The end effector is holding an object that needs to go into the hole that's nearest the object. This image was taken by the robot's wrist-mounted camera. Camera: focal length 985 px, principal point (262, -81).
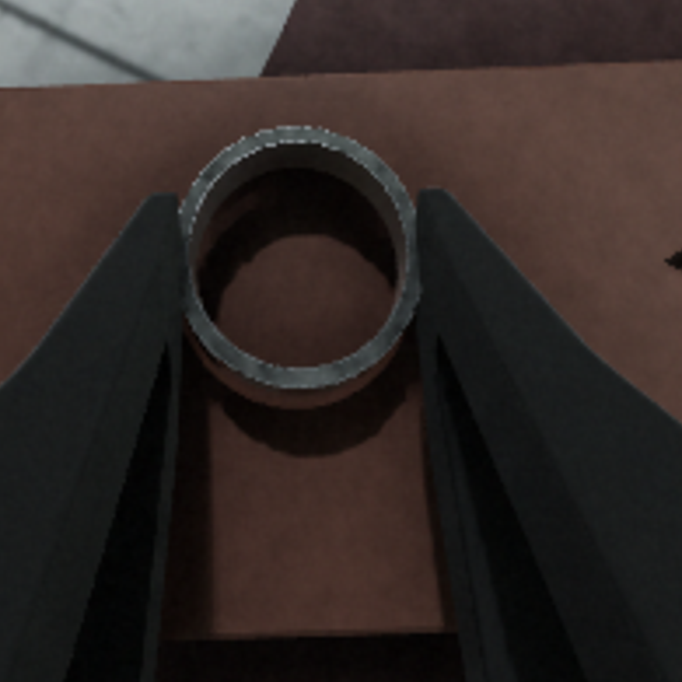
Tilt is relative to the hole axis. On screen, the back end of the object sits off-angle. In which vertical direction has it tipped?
Up
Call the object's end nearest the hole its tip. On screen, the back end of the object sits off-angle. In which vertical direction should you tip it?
Down
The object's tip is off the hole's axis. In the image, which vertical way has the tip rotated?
Down
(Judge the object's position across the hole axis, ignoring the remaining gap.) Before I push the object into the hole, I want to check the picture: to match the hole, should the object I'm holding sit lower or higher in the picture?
lower
